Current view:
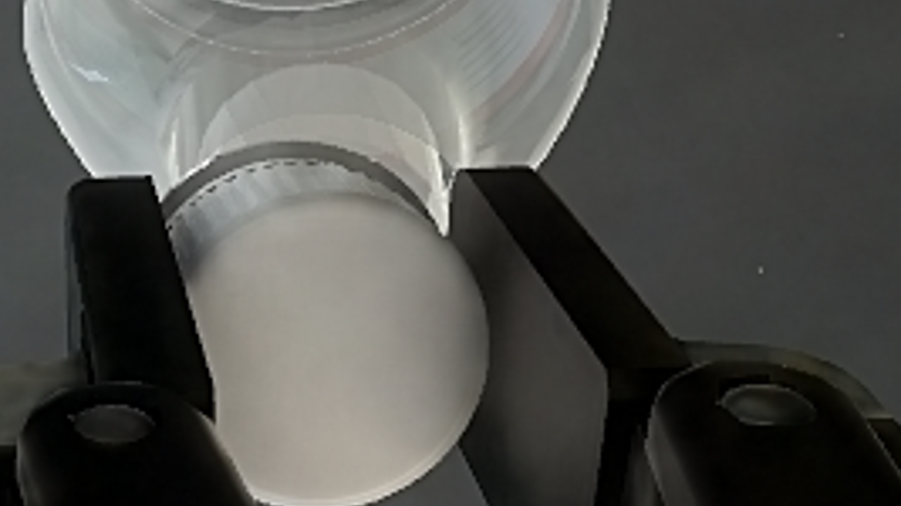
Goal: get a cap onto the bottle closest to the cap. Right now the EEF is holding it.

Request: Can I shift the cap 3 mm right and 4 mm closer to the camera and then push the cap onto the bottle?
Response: No. That move goes the wrong way. Swing the cap's rear end 10° left and 18° farther from the camera, pivoting on its leading end. Shift the cap 3 mm right and 4 mm farther from the camera. Then slide it straight on.
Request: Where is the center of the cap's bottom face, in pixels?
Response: (284, 299)
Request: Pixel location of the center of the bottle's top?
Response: (321, 245)
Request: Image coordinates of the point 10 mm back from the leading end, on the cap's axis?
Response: (308, 333)
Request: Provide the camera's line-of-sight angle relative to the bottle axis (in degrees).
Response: 33
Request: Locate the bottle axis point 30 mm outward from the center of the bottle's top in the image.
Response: (334, 456)
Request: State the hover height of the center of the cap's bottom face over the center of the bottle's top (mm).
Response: 14
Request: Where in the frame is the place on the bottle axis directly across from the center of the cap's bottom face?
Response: (327, 333)
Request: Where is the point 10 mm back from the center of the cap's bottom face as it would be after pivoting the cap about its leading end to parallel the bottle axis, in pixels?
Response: (286, 370)
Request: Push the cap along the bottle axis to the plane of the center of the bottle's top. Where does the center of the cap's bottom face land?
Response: (281, 212)
